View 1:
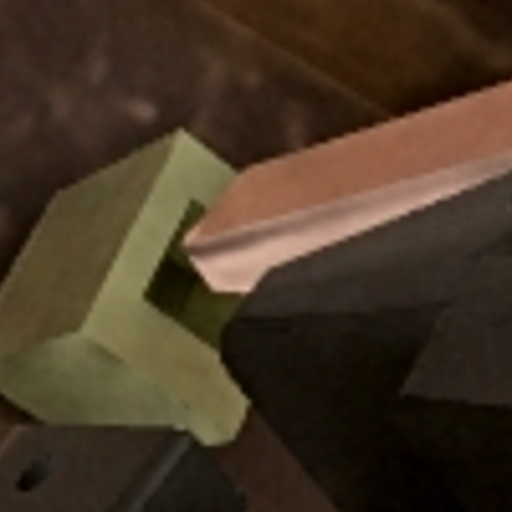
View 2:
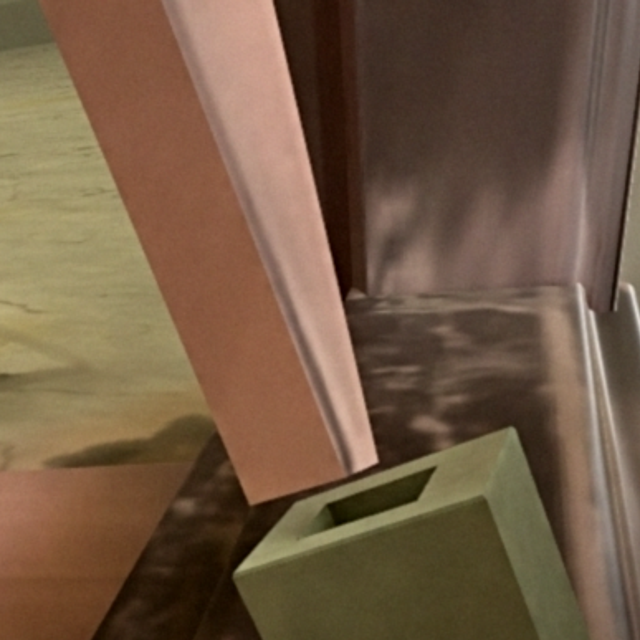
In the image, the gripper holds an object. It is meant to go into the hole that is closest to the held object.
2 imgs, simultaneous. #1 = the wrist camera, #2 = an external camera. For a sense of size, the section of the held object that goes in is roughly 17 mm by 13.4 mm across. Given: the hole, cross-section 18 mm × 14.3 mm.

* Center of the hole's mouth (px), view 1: (205,275)
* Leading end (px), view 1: (229,228)
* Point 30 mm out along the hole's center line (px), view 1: (319,233)
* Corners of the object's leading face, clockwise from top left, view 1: (246,167), (278,214), (213,290), (178,243)
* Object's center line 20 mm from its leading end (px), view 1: (321,218)
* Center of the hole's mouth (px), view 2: (367,502)
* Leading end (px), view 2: (312,484)
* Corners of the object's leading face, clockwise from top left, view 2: (249,505), (284,490), (379,463), (344,477)
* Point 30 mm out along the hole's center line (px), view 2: (279,294)
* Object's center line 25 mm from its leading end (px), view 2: (255,306)
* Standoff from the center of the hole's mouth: 5.5 mm
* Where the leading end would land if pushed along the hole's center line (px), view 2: (327,519)
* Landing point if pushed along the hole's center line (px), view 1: (210,235)

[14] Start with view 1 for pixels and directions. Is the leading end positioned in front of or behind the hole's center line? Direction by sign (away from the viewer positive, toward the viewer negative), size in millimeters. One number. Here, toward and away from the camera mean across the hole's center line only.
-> 3.3

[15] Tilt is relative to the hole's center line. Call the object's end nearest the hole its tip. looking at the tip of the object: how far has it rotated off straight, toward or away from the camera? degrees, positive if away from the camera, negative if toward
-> -4°

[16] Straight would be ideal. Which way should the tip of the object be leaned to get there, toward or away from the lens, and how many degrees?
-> Away from the lens, 4°

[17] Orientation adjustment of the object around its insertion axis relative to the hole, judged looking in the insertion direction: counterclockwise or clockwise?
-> counterclockwise

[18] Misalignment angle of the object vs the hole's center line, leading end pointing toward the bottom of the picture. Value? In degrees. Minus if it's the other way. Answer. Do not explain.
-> -10

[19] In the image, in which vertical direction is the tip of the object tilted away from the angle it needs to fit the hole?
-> Up

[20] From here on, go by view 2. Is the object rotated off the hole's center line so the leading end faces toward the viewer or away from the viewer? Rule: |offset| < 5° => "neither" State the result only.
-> Toward

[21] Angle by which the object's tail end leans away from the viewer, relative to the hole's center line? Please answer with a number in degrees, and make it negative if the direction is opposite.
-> 9
